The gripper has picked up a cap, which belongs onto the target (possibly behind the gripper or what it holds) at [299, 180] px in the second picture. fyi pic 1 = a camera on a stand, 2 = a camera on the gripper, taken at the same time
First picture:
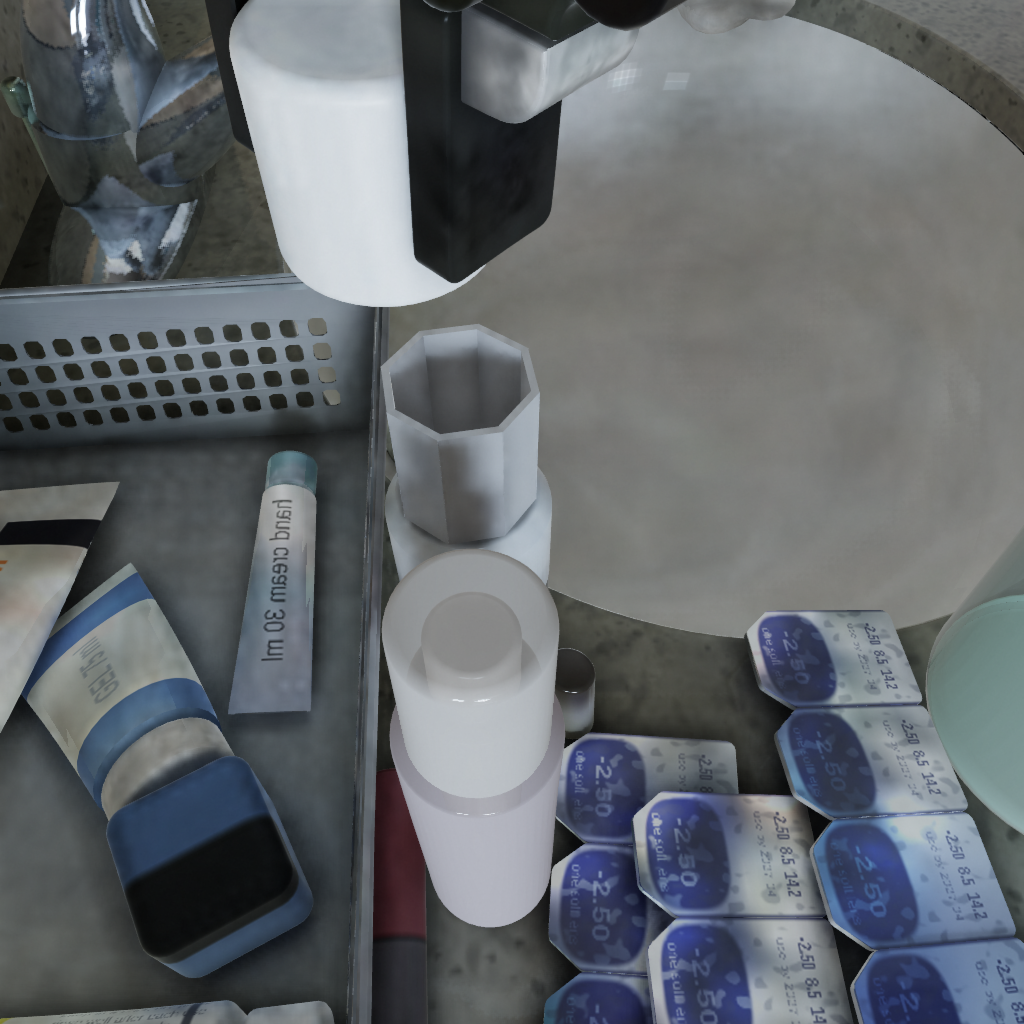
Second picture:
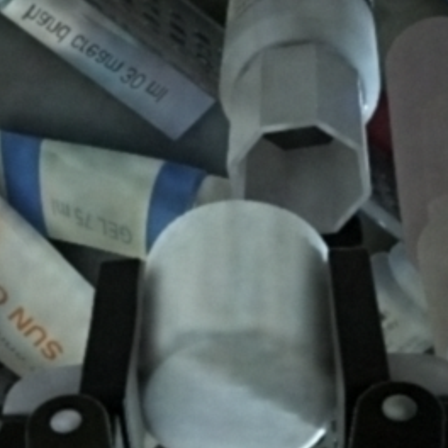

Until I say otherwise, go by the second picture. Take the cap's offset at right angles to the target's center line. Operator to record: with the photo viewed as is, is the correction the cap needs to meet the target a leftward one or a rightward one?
Rightward
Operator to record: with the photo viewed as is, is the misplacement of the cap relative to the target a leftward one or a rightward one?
Leftward
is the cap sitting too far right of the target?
no
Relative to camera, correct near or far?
Near
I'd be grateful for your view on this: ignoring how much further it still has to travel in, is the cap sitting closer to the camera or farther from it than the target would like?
farther
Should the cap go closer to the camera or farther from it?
Closer
